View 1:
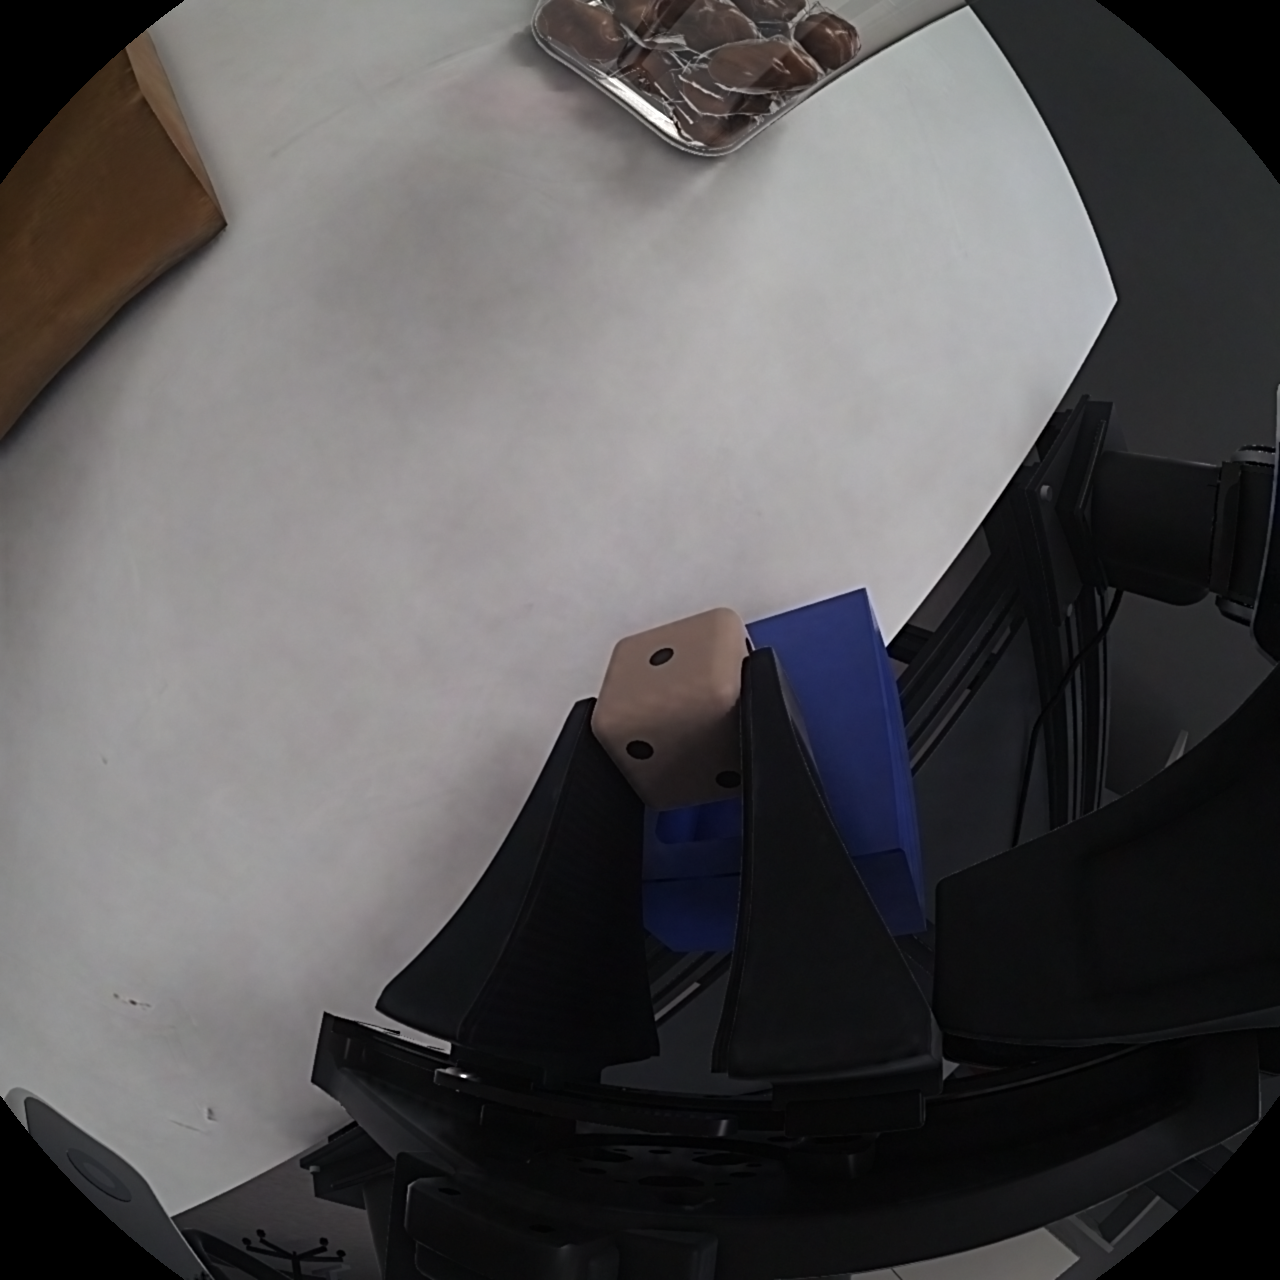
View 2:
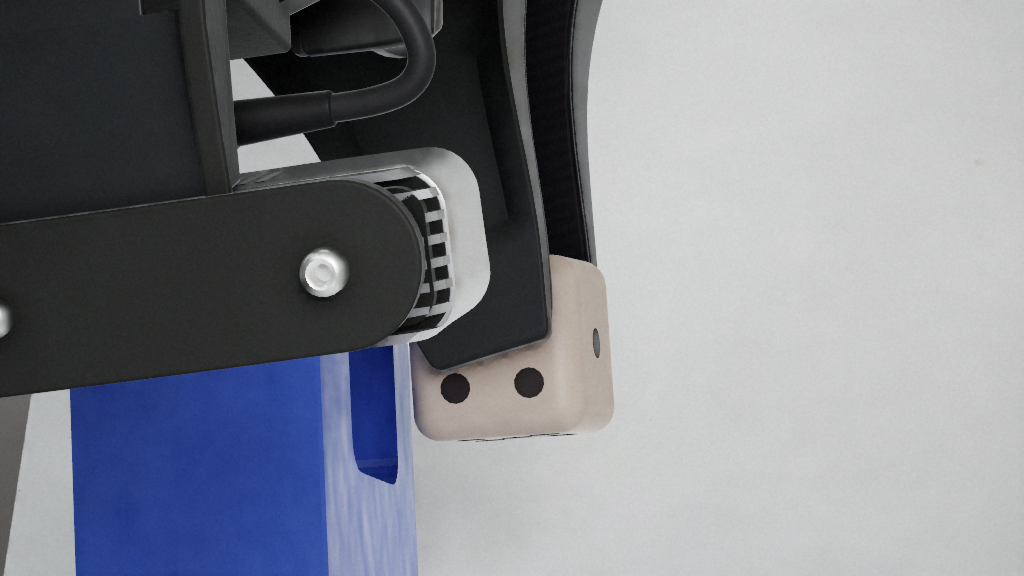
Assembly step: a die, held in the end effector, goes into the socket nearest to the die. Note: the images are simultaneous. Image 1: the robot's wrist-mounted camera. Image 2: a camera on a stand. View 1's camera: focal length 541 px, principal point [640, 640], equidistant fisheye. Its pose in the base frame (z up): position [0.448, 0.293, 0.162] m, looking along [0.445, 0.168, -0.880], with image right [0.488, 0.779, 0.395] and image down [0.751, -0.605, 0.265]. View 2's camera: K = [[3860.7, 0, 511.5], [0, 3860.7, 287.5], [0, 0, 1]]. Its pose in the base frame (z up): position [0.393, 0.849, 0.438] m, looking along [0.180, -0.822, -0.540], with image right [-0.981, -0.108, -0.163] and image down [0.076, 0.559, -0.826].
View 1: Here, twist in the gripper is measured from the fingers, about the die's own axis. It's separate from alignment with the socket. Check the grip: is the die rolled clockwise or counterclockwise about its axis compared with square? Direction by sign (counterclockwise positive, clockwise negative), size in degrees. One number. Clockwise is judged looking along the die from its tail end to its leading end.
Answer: +2
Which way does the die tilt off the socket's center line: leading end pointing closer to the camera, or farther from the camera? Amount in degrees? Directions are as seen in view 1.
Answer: Farther, 2°
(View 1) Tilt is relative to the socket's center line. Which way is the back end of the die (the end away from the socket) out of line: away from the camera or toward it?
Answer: Toward it
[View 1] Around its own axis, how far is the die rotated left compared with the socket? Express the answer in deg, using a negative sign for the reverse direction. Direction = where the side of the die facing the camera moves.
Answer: -5
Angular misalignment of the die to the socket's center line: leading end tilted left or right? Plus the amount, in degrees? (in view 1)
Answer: Left, 3°
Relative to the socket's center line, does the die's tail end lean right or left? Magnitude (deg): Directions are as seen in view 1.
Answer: Right, 3°
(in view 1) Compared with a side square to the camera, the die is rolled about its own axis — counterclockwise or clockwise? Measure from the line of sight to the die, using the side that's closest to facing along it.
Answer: Clockwise
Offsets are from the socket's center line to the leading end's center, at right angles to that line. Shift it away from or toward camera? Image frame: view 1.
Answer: Away
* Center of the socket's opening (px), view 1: [729, 776]
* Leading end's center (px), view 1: [717, 757]
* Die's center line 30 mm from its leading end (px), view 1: [661, 657]
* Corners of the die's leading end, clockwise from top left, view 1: [668, 728], [774, 701], [778, 793], [654, 817]
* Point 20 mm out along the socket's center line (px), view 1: [693, 721]
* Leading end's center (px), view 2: [426, 356]
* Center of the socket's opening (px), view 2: [372, 377]
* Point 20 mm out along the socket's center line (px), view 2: [485, 368]
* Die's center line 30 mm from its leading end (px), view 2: [595, 343]
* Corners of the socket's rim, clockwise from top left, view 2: [344, 262], [390, 290], [399, 487], [353, 469]
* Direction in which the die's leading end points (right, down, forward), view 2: [-0.97, 0.08, 0.24]
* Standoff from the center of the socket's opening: 10.0 mm
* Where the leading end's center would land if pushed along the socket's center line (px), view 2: [369, 361]
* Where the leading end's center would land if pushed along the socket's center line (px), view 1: [734, 784]
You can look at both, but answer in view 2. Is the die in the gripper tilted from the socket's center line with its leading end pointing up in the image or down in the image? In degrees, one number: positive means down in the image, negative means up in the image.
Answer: 0
